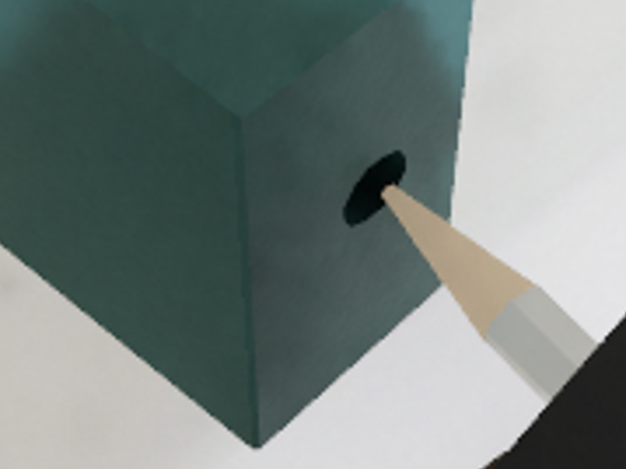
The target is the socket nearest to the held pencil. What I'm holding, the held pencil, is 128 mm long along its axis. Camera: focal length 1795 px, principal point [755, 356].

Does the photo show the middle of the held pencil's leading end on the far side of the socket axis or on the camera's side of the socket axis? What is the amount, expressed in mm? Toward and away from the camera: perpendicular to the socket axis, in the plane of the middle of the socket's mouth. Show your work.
Leading end at [387, 190], socket at [375, 188]
Gap along the axis ≈ 0.2 mm
Pushed straight in, it lands at [386, 189]
Its miss has a component of 9.1 px away from the camera
Scale that way ≈ 5.09 px/mm
Offset = 9.1 / 5.09 = 1.8 mm
Answer: Far side, 1.8 mm

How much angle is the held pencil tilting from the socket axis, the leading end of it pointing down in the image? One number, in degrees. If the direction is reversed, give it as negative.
-7

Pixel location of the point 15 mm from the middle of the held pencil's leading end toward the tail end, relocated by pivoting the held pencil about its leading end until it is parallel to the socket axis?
[538, 305]

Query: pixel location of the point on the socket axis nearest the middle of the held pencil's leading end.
[376, 189]
